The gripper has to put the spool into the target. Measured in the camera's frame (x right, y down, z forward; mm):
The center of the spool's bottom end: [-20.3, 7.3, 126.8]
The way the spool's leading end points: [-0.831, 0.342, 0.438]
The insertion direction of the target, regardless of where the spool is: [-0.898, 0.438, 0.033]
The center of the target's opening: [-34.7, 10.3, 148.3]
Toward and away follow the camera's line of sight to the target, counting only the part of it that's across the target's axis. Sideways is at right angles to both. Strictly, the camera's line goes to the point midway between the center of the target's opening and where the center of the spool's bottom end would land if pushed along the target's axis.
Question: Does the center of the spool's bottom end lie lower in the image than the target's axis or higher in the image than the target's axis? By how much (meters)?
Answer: lower, 0.003 m
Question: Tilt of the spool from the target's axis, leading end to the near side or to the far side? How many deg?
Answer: far side, 24.3°
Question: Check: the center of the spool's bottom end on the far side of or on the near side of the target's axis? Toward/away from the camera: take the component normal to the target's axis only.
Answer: near side
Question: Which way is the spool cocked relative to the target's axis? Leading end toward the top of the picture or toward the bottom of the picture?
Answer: up
